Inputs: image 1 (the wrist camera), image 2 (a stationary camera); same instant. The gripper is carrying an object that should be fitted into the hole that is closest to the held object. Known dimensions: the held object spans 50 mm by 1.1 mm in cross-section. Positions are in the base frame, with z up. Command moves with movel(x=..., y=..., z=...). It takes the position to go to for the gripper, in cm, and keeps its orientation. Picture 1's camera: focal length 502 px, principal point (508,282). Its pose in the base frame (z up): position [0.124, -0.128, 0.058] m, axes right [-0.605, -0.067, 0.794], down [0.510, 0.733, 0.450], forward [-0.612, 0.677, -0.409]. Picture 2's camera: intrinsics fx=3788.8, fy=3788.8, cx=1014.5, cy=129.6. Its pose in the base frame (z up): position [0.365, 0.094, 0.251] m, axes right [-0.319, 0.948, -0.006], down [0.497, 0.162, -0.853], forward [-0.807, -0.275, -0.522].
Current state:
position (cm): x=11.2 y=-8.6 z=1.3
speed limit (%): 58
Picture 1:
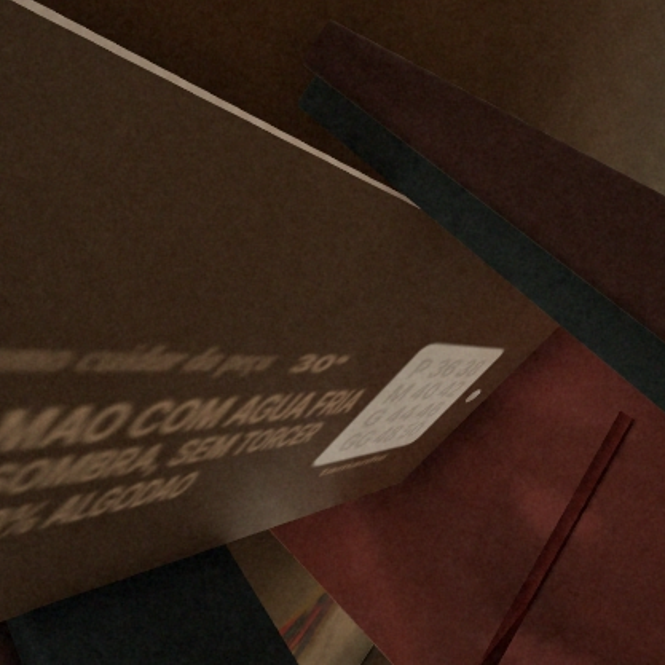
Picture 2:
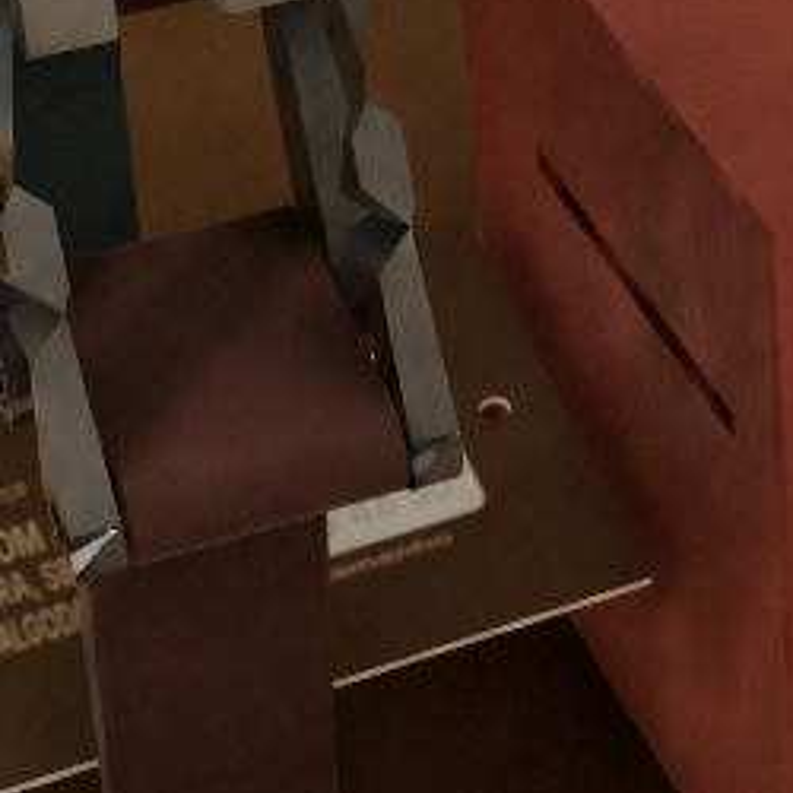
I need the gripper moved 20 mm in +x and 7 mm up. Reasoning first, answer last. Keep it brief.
Now at x=11.2 y=-8.6 z=1.3
Move by x=2.0 y=0.0 z=0.7
x: 11.2 + 2.0 = 13.2
y: -8.6 + 0.0 = -8.6
z: 1.3 + 0.7 = 2.0
Answer: movel(x=13.2, y=-8.6, z=2.0)
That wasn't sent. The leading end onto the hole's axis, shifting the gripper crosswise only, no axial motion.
movel(x=12.4, y=-7.4, z=3.5)
